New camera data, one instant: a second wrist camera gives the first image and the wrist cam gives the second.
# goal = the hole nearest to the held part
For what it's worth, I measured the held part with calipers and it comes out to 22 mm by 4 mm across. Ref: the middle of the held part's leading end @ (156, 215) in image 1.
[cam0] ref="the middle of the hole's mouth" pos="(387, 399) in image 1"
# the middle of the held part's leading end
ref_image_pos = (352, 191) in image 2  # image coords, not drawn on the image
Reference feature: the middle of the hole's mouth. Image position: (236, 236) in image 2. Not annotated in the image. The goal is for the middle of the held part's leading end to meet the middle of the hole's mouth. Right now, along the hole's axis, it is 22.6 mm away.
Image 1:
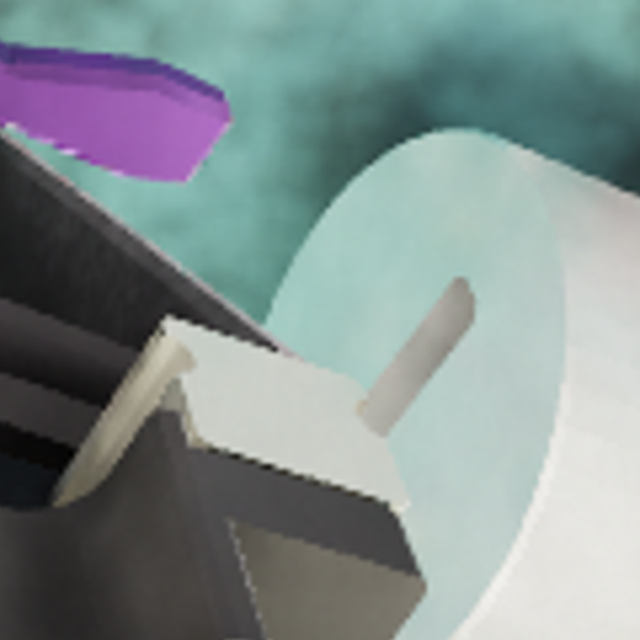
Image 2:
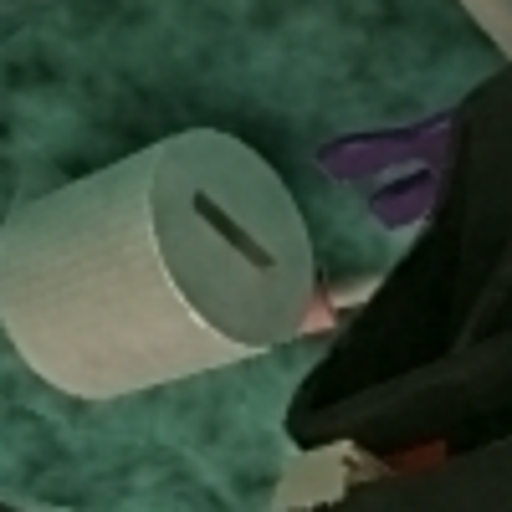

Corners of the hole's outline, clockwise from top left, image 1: (462, 267), (481, 313), (314, 530), (299, 481)
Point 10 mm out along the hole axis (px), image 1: (280, 358)
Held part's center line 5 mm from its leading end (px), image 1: (100, 191)
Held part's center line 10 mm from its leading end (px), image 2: (398, 172)
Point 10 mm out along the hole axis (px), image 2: (277, 220)
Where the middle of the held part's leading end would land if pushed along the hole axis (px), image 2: (258, 230)
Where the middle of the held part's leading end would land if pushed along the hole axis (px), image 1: (399, 311)
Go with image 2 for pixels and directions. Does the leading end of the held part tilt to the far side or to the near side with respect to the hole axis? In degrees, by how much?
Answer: 2° to the near side
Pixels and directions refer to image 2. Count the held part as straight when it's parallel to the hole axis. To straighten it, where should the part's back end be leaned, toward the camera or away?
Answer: It should be leaned toward the camera.
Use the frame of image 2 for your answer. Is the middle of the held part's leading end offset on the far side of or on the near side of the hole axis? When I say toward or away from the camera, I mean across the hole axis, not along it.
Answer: Far side
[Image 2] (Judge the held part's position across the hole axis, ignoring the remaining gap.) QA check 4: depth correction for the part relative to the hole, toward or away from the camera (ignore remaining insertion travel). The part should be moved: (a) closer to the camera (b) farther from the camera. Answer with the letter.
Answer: a
